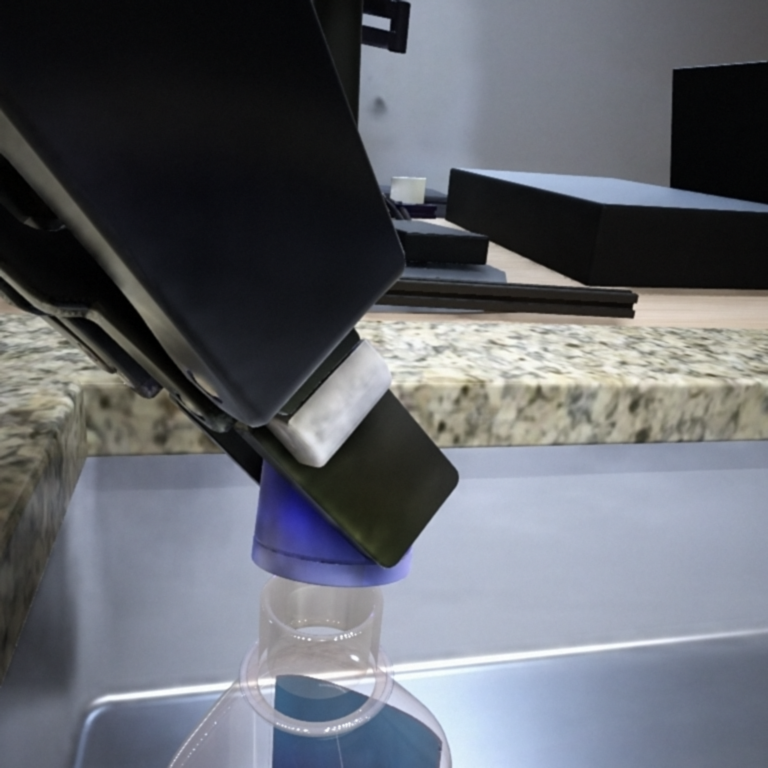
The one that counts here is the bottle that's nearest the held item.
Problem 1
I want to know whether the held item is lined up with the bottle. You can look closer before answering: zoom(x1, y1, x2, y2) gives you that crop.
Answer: zoom(170, 460, 430, 720)
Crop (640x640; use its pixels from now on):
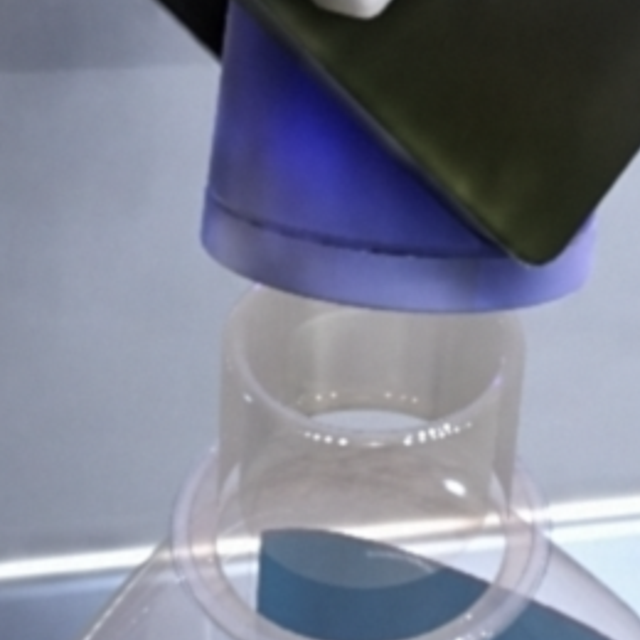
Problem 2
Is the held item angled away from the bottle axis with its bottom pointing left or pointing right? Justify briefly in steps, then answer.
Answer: Bottom at (396, 252)
10 mm back along its center line: (410, 125)
If it were straight, that would be at (404, 142)
The difference has a component of 5.1 px right
At about 12.92 px/mm, that's 5.1 / 12.92 = 0.4 mm
Its back end leans asin(0.4 / 10) = 2° that way, so its bottom points left
=> left
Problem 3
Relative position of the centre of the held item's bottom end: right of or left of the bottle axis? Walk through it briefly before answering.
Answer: Bottom at (396, 252), bottle at (374, 338)
Gap along the axis ≈ 11.5 mm
Pushed straight on, it lands at (388, 370)
Its miss has a component of 16.2 px right
Scale that way ≈ 12.2 px/mm
Offset = 16.2 / 12.2 = 1.3 mm
=> right
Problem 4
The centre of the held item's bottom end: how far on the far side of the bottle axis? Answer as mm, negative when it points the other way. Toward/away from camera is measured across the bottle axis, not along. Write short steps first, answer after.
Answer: Bottom at (396, 252), bottle at (374, 338)
Gap along the axis ≈ 11.5 mm
Pushed straight on, it lands at (388, 370)
Its miss has a component of 32.1 px towards the camera
Scale that way ≈ 8.09 px/mm
Offset = 32.1 / 8.09 = 4.0 mm
=> -4.0
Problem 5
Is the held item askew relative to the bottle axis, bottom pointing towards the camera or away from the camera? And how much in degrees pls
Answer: 20 degrees towards
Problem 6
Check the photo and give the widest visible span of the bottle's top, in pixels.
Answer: 303
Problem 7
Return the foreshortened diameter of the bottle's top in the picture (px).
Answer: 199
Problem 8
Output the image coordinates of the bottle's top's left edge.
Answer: (221, 330)
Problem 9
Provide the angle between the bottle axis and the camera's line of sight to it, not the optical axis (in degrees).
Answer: 51
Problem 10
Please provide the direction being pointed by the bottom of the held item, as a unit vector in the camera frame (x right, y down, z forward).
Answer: [-0.11, 0.99, 0.01]
